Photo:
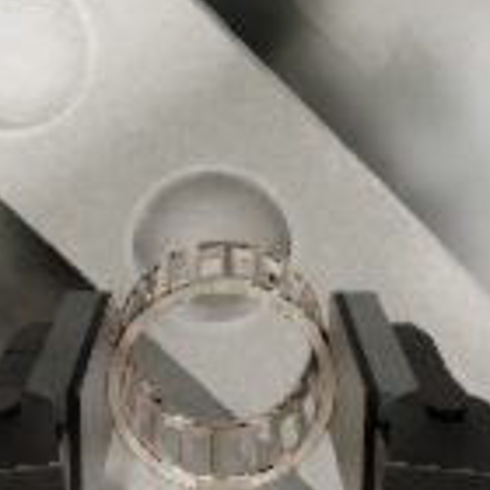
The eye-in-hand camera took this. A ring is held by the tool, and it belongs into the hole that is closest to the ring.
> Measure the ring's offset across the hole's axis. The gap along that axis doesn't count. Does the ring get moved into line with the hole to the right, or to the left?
left
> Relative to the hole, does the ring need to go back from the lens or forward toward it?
Back from the lens, 10.7 mm.
